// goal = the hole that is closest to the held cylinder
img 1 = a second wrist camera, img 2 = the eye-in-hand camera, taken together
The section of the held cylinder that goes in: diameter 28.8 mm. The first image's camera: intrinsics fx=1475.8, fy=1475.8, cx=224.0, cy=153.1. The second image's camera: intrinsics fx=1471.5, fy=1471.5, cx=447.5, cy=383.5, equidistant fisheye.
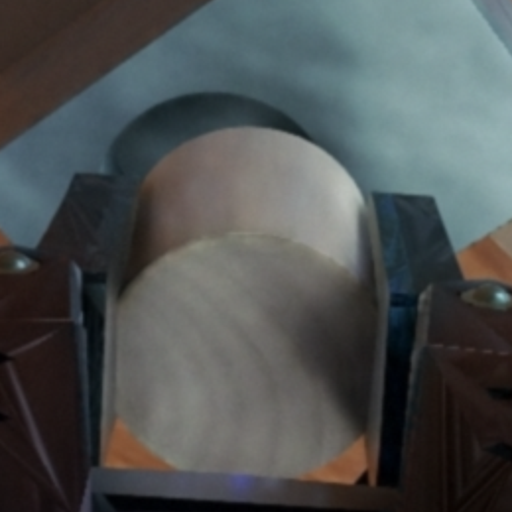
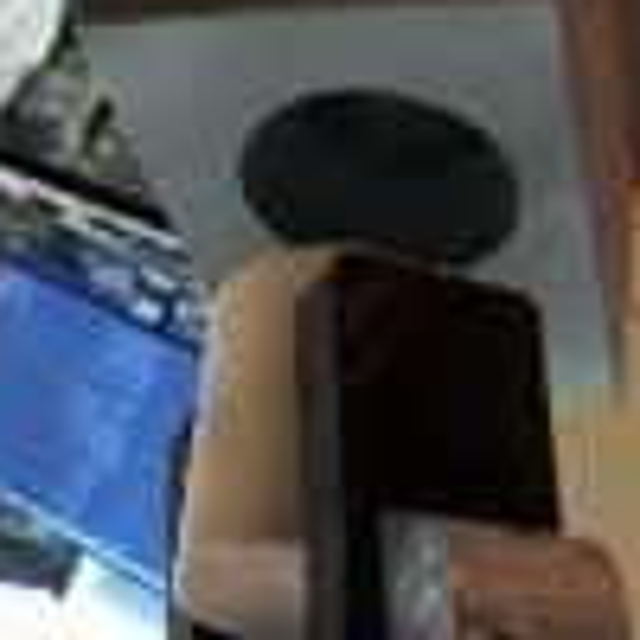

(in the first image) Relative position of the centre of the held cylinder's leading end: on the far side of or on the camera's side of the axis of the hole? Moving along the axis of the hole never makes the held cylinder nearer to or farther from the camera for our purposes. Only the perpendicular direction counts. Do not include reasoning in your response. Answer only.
Camera's side

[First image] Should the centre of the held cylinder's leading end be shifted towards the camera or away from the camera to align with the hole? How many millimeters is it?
Away, 2.1 mm

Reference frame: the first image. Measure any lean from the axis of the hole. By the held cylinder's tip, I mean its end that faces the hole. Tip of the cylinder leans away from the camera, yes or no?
Yes

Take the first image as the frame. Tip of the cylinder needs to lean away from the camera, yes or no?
No

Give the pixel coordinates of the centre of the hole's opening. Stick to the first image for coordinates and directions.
(214, 198)

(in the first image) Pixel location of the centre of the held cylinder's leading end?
(248, 239)

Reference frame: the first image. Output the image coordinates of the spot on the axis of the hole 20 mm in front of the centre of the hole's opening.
(205, 280)

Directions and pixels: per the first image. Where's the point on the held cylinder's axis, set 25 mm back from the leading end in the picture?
(243, 342)

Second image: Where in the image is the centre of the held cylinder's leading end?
(353, 326)

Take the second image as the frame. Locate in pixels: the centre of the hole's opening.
(378, 191)

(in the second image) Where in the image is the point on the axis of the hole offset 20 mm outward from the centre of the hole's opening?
(345, 352)

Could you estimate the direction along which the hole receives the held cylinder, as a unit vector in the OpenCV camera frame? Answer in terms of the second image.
[0.13, -0.83, 0.54]

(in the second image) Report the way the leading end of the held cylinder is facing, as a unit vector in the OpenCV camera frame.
[0.05, -0.86, 0.50]

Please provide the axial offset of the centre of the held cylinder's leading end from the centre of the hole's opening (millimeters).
13.5 mm

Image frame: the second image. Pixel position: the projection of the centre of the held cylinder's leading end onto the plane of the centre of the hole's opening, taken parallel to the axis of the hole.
(375, 221)

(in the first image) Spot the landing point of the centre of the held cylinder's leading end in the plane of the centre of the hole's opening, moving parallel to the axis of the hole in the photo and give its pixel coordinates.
(251, 186)
